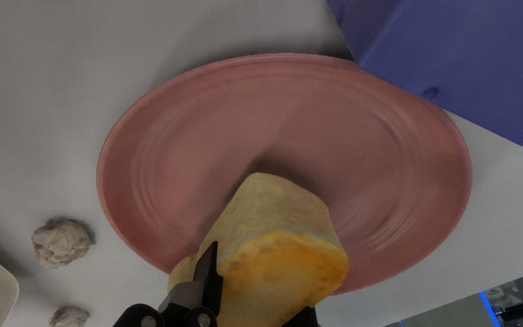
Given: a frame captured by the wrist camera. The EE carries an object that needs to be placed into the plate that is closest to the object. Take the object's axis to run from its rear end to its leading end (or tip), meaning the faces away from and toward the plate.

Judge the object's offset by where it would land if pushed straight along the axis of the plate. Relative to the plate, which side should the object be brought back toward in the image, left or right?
Right
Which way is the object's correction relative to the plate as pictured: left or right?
Right
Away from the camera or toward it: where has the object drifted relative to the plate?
Away from it
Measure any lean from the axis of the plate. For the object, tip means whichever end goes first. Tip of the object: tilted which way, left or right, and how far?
5° to the left
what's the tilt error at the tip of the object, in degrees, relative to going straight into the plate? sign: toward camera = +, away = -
-11°
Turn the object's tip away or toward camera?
toward
